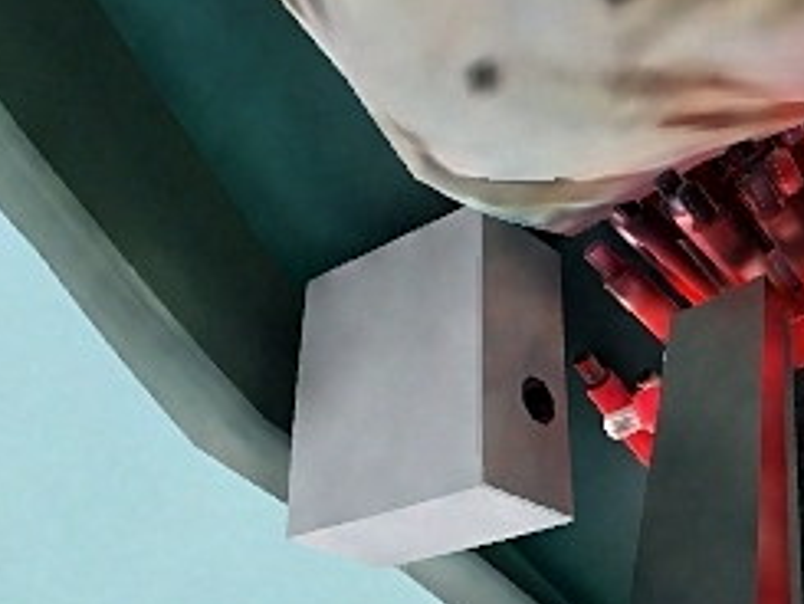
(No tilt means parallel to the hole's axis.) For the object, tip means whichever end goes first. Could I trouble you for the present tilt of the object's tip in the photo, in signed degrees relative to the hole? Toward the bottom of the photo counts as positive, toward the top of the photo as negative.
+4°
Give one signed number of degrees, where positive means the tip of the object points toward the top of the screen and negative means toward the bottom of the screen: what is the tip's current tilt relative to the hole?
-4
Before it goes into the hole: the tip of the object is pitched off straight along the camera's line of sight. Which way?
Toward the lens
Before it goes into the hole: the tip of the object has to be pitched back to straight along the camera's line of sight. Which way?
Away from the lens
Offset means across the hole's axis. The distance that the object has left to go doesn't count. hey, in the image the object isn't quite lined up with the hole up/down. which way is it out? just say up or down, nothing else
down
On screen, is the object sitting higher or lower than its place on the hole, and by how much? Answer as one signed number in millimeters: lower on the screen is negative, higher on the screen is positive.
-6.1 mm
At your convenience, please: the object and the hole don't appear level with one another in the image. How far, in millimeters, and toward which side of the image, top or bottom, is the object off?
Toward the bottom, 6.1 mm
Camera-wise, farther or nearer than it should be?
Nearer
